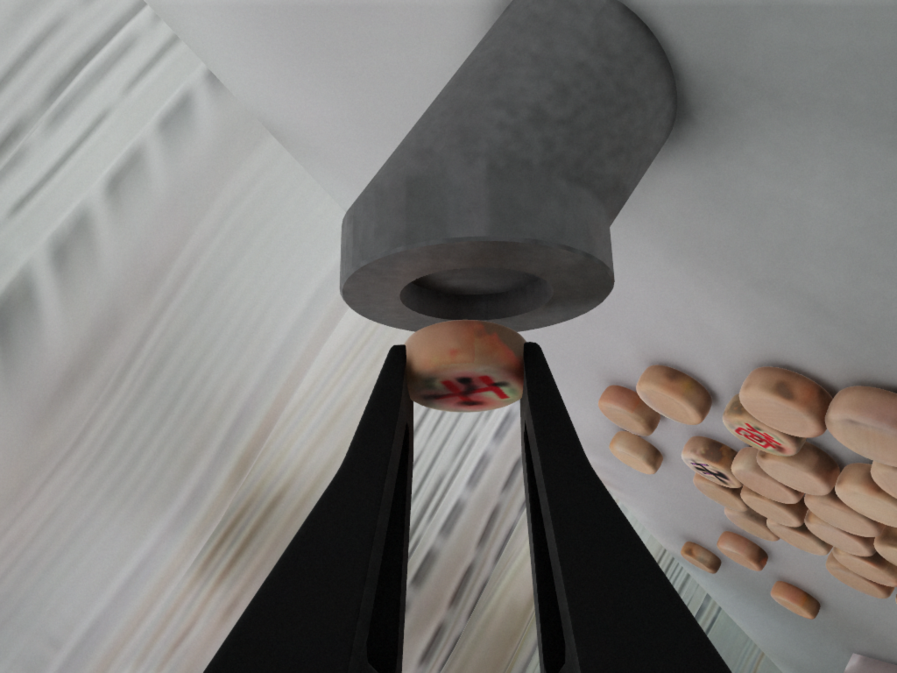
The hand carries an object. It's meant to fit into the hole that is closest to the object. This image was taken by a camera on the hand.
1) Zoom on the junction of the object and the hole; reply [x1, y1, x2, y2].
[310, 230, 610, 530]
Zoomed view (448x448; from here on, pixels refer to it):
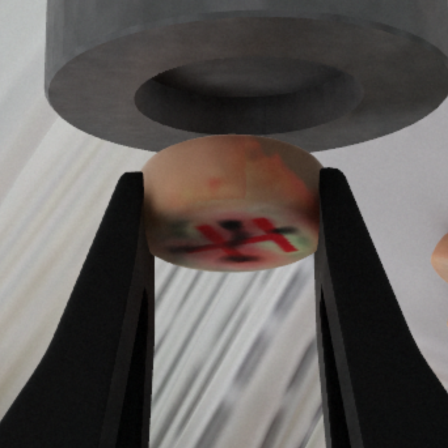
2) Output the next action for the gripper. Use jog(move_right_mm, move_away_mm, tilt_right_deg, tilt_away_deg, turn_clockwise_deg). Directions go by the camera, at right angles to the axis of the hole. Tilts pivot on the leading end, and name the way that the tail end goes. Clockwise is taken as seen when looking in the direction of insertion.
jog(2.5, -6.1, 0, 10, 0)
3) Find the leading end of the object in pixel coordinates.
[232, 173]
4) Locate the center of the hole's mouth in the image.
[248, 100]
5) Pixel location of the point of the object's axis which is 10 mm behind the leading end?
[232, 240]
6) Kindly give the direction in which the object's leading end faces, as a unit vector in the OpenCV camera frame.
[0.00, -0.89, 0.45]
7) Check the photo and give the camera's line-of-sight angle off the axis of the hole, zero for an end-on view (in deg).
69.9
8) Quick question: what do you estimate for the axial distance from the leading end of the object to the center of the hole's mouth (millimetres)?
8.6
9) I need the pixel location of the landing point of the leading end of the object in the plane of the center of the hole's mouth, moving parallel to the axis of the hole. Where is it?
[230, 115]
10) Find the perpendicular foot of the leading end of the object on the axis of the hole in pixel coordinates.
[250, 160]
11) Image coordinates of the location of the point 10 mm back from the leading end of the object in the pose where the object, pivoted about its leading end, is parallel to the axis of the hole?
[233, 244]
